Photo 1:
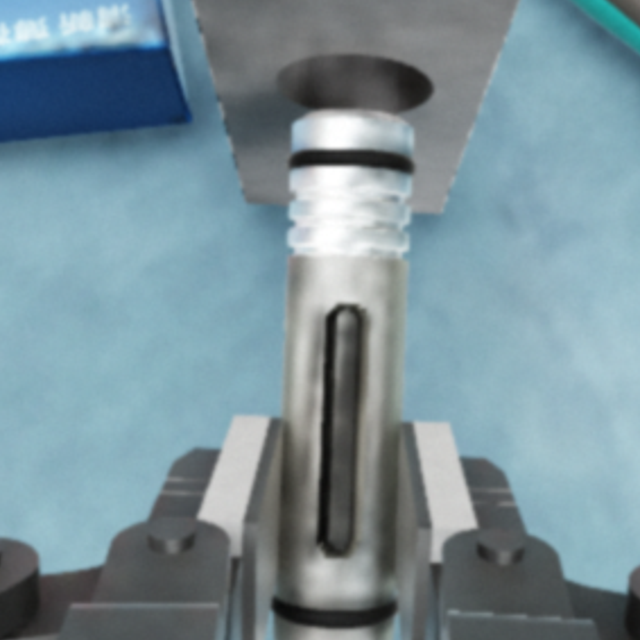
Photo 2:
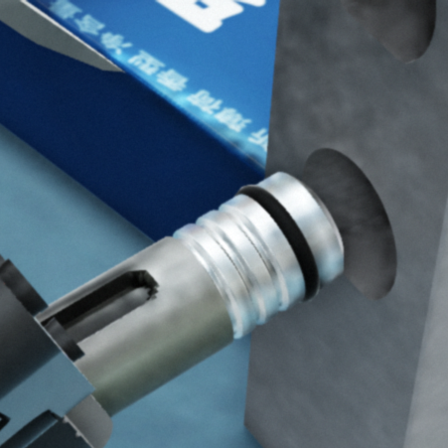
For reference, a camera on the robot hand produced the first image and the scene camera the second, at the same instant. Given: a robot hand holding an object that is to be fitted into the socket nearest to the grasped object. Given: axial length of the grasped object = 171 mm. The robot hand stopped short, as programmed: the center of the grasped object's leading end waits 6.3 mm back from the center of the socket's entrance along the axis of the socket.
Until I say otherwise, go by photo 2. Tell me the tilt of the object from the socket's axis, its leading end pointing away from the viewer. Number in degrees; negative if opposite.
-8
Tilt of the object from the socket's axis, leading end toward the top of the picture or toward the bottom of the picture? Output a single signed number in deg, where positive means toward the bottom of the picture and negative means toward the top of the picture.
-7
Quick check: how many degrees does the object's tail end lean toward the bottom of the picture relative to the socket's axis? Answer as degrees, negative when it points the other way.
7
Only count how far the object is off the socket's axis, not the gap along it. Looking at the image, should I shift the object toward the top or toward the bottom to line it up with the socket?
Shift it toward the bottom of the image.
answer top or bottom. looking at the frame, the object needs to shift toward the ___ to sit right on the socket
bottom
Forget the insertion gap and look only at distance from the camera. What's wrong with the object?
Too close to the camera.
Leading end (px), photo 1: (353, 117)
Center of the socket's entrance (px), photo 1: (354, 87)
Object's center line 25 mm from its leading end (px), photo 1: (346, 292)
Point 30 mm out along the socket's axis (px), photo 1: (344, 285)
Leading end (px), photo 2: (315, 220)
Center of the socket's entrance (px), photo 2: (348, 225)
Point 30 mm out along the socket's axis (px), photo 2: (172, 301)
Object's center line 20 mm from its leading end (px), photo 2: (199, 290)
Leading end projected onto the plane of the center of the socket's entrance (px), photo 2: (350, 205)
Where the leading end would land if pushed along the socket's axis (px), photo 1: (355, 76)
